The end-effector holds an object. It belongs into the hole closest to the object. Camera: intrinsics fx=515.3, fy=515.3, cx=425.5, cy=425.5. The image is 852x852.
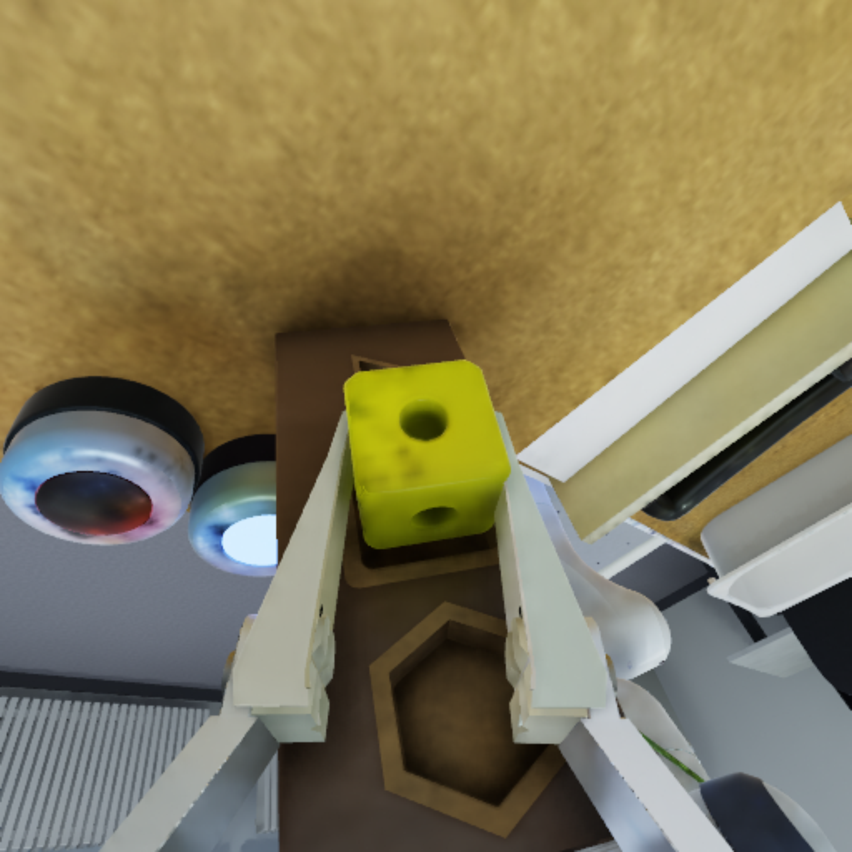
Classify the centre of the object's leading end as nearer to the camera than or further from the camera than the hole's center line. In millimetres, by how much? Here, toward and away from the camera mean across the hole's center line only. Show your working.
Leading end at [420, 486], hole at [419, 502]
Gap along the axis ≈ 6.9 mm
Pushed straight in, it lands at [419, 501]
Its miss has a component of 0.7 px further from the camera
Scale that way ≈ 2.71 px/mm
Offset = 0.7 / 2.71 = 0.3 mm
Final answer: Further, 0.3 mm
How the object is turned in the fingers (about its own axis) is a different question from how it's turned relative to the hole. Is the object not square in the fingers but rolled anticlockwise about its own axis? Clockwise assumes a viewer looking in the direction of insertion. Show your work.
Across its leading end, its midline runs from [360, 495] to [478, 478]
Square in the fingers, that would run from [360, 485] to [479, 488]
So it's rolled about 10° anticlockwise
Final answer: Yes
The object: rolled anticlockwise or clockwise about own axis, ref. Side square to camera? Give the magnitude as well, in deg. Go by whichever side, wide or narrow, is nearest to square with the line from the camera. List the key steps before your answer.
Across its leading end, its midline runs from [360, 495] to [478, 478]
Square to the camera, that would run from [360, 483] to [479, 490]
So it's rolled about 13° anticlockwise
Final answer: Anticlockwise, 13°
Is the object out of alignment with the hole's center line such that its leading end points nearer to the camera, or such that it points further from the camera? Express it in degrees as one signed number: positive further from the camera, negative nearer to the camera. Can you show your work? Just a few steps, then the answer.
If it were straight, the object would be seen about 39° from end-on
It's seen about 27° from end-on
Its rear end leans 39 - 27 = 12° nearer to the camera, so its leading end points further from the camera
Final answer: 12
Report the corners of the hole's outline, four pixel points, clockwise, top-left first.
[347, 463], [465, 448], [502, 547], [362, 570]
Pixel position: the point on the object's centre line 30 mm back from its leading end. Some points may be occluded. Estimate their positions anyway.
[423, 429]
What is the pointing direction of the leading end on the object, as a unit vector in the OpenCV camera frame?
[-0.03, 0.55, 0.83]
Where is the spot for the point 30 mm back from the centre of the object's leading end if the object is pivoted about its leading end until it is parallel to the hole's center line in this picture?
[423, 408]
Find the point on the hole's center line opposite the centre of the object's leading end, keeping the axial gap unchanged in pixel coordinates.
[420, 487]
